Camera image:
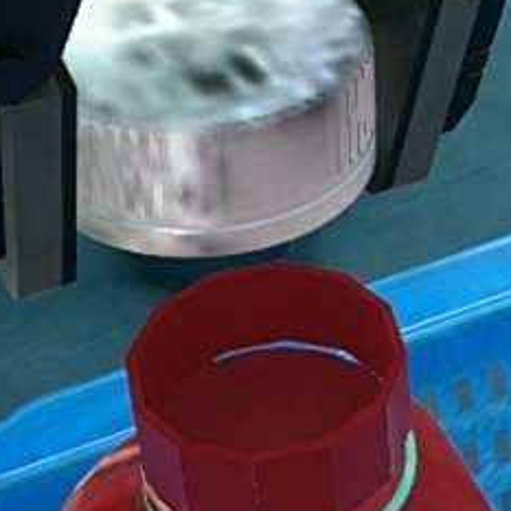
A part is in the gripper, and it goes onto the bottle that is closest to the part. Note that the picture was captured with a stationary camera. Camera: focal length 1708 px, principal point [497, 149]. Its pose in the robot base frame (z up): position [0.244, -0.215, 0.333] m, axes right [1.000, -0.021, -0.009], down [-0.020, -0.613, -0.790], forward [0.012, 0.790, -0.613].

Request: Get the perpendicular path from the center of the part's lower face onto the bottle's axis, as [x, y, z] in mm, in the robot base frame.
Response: [5.9, -11.1, 0.0]

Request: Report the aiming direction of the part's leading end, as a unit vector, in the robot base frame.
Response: [-0.05, -0.04, -1.00]

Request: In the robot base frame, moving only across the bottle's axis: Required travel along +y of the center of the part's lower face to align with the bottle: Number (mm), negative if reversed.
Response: -11

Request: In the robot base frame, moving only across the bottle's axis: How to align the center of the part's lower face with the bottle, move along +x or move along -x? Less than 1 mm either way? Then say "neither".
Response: +x

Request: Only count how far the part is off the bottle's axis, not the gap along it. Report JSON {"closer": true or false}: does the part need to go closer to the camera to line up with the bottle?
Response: {"closer": true}

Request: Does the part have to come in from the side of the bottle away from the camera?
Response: Yes

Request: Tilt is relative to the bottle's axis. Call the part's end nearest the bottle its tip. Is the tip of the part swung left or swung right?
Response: It's swung left.

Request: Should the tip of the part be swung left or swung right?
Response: It should be swung right.

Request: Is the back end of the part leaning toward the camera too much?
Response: No

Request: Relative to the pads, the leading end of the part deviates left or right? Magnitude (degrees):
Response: Right, 1°
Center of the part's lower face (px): [206, 150]
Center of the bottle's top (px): [266, 355]
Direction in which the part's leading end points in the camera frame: [-0.04, 0.82, 0.58]

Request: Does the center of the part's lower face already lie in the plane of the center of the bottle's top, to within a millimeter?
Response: No
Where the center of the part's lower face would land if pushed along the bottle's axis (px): [227, 294]
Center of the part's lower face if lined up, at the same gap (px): [247, 209]
